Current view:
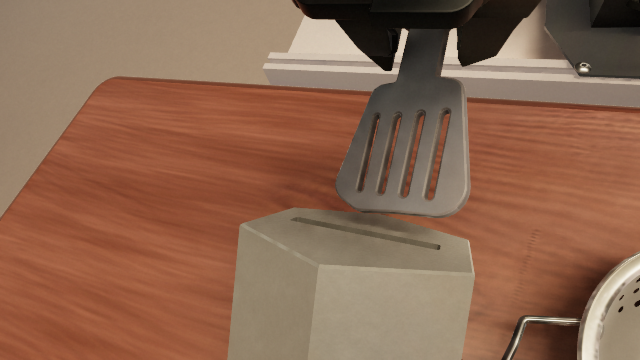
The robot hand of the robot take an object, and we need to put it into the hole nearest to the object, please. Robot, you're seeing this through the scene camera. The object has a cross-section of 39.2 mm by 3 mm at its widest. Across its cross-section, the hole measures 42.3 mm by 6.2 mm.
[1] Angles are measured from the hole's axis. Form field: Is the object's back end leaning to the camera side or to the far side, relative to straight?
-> The back end leans 18.4° to the far side.
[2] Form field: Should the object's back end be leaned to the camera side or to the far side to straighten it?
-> The back end should be leaned 18.4° to the camera side.
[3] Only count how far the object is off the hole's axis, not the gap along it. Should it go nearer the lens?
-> No
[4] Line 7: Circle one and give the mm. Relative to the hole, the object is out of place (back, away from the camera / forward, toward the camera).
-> Forward, toward the camera, 1.9 mm
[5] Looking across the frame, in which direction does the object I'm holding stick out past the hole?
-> To the right.
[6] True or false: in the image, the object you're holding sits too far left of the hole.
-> False
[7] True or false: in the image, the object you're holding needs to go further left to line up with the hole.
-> True
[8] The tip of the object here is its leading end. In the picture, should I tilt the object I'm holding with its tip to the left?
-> No
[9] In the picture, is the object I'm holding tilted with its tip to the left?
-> Yes
